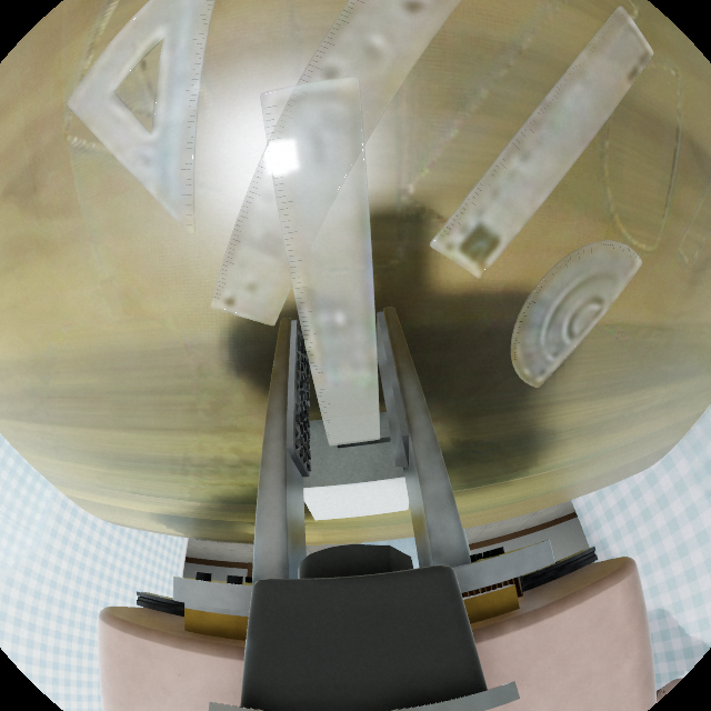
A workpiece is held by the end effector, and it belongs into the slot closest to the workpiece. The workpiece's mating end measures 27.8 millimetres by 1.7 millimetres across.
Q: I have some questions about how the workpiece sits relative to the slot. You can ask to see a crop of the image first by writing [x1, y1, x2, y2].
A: [240, 310, 440, 510]
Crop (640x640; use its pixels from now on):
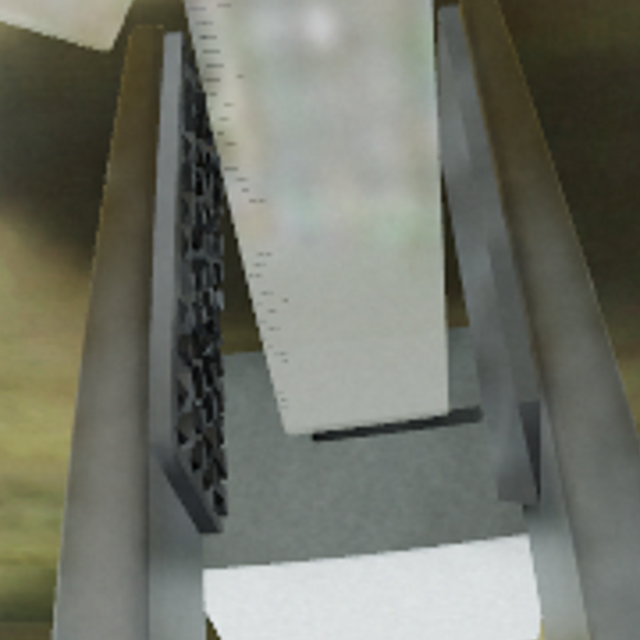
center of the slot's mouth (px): (397, 424)
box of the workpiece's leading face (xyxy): [288, 410, 444, 436]
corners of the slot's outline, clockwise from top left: (310, 426), (481, 405), (484, 421), (311, 442)
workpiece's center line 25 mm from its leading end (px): (353, 332)
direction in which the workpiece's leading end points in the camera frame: [0.08, 0.76, 0.65]
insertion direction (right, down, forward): [0.09, 0.76, 0.65]
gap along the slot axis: 1 mm
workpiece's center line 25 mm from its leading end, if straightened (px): (351, 332)
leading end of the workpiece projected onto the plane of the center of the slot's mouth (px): (367, 428)
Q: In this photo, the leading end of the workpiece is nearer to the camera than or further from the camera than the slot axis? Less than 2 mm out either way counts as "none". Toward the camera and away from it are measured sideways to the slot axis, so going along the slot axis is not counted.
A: none
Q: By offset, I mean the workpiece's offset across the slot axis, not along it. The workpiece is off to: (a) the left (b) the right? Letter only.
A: a
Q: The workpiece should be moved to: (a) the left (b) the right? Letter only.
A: b
